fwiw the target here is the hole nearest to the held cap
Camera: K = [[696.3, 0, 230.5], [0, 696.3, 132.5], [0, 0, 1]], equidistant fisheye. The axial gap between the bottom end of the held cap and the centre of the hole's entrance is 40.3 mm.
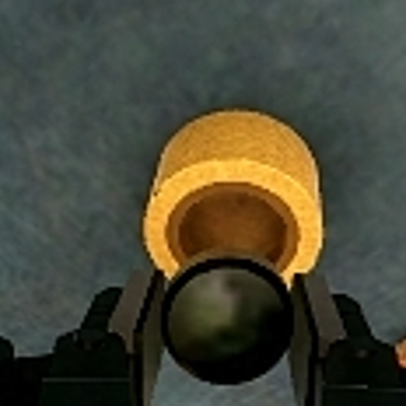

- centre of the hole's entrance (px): (232, 237)
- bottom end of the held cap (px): (227, 306)
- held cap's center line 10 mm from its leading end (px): (226, 318)
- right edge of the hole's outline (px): (287, 242)
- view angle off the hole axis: 36 degrees
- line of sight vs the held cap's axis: 15 degrees
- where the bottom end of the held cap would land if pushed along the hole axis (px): (235, 212)
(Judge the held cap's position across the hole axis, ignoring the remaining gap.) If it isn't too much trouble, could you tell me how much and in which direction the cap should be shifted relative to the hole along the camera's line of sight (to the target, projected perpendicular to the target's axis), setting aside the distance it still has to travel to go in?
9 mm away from the camera
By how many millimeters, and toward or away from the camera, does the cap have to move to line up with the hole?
9 mm away from the camera.
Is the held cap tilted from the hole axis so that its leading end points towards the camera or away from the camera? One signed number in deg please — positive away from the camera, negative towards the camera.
27
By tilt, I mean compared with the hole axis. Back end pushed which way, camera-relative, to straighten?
Away from the camera.
